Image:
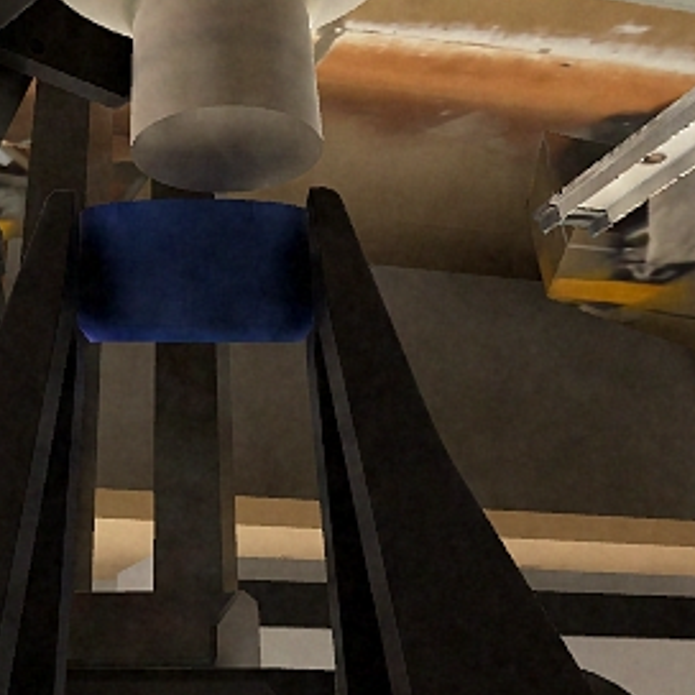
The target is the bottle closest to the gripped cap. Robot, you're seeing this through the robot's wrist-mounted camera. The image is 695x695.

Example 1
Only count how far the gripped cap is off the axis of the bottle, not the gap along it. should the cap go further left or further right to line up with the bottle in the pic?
further right
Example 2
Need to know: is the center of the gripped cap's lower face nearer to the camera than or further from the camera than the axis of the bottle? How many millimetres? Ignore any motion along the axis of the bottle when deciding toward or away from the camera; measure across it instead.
3.9 mm further
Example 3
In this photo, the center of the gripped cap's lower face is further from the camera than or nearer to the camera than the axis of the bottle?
Further
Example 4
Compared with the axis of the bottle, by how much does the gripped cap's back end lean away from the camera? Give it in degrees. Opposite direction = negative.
16
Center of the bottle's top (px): x=226, y=152
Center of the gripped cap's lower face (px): x=193, y=212
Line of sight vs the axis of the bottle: 64 deg
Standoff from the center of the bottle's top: 6.2 mm
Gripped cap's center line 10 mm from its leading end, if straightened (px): x=194, y=292
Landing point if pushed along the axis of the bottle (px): x=192, y=167
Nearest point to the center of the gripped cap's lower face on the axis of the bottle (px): x=228, y=199
